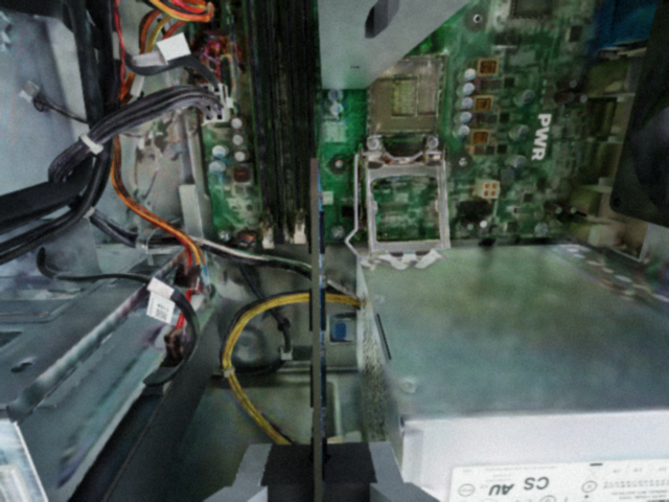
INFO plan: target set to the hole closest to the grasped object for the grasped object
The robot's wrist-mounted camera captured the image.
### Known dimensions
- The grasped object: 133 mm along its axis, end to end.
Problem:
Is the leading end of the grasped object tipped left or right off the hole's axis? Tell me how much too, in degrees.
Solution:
1 degree left
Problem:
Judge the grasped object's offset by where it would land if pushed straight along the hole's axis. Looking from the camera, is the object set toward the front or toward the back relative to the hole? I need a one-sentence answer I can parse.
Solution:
It is set toward the front.
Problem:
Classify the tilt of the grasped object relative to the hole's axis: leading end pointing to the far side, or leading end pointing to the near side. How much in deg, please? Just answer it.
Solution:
19 degrees to the far side
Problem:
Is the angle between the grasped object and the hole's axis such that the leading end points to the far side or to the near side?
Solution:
far side
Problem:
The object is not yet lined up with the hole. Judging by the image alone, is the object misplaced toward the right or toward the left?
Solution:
Toward the left
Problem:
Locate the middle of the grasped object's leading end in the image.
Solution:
[316, 175]
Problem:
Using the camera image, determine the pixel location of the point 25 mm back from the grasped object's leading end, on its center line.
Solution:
[317, 294]
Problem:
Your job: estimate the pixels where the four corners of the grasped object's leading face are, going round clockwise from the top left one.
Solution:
[310, 158], [318, 158], [320, 186], [315, 187]
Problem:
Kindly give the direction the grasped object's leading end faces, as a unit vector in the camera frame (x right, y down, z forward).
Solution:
[-0.01, -1.00, -0.02]
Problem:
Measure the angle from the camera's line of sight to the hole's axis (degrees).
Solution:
77
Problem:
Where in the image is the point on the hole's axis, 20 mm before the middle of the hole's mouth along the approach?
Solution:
[376, 132]
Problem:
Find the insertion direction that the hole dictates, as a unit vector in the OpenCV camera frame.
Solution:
[-0.01, -0.94, -0.33]
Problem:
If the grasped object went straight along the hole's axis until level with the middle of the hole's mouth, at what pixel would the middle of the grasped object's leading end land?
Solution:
[312, 18]
